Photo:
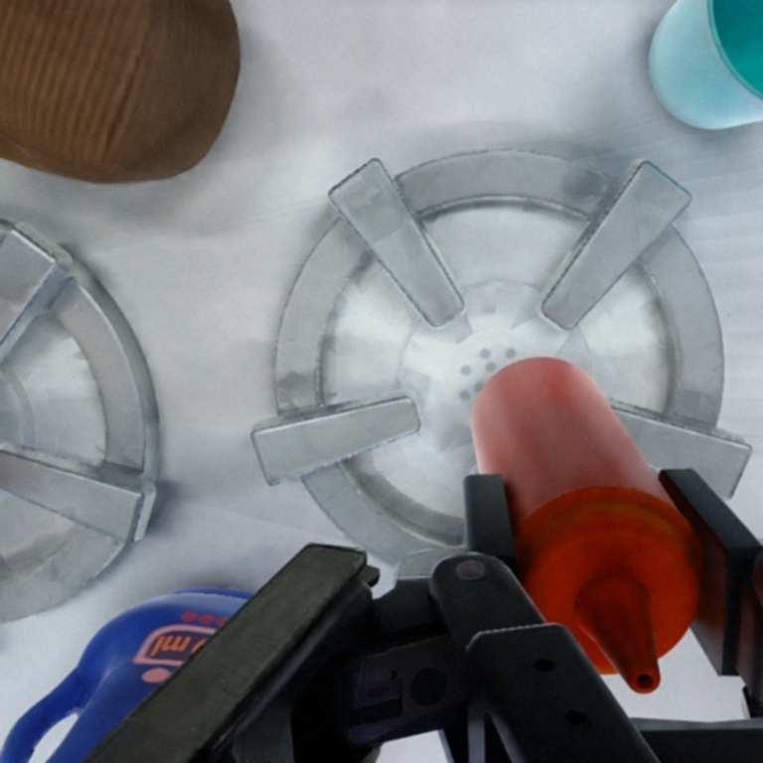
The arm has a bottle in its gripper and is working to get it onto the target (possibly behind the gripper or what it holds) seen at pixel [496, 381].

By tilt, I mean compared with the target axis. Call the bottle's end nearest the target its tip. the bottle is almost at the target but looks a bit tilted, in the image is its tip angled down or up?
its tip is angled up.
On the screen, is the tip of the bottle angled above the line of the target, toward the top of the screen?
Yes
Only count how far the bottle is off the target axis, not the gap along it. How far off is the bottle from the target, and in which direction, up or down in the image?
6.9 mm down
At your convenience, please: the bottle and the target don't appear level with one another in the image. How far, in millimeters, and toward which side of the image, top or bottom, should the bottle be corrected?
Toward the top, 6.9 mm
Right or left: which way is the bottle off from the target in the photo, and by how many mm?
Right, 9.8 mm
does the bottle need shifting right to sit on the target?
no
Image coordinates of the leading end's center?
(537, 419)
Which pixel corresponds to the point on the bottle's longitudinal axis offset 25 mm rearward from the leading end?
(551, 453)
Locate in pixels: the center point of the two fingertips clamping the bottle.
(576, 515)
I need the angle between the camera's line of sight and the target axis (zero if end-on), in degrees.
11
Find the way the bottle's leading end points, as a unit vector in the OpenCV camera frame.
[0.05, -0.28, 0.96]
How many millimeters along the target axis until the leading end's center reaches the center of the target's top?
Hard to tell from nearly end-on: roughly 14 to 40 mm. A look from the side would help.
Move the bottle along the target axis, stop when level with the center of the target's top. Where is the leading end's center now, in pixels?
(529, 405)
